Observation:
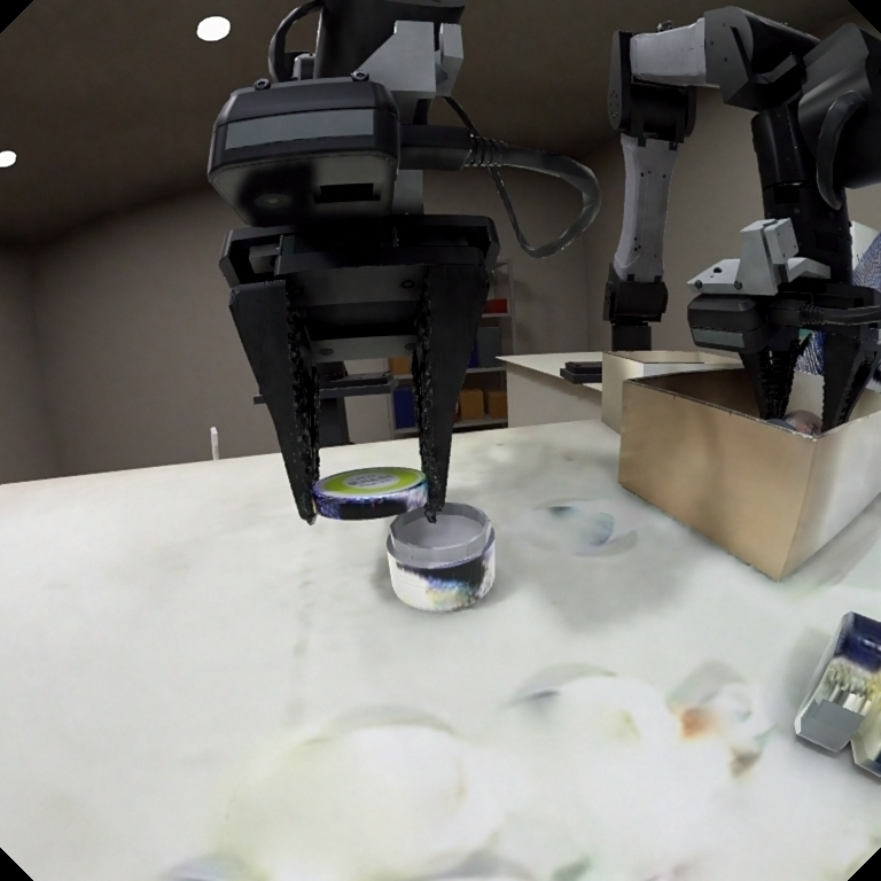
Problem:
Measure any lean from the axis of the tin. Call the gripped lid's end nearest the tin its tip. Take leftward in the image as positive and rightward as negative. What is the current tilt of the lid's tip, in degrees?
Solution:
2°
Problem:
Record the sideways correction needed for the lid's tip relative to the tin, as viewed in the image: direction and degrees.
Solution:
Right, 2°
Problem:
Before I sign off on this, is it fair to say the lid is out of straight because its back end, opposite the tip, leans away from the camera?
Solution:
Yes
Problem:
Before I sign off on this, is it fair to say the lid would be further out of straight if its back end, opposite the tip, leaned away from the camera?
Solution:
Yes
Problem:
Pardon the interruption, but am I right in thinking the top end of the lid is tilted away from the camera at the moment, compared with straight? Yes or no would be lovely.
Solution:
Yes
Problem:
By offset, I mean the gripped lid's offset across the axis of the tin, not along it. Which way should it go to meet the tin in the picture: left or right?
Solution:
Right
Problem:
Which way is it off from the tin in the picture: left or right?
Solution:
Left
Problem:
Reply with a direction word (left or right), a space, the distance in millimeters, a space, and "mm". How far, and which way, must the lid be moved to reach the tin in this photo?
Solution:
right 23 mm
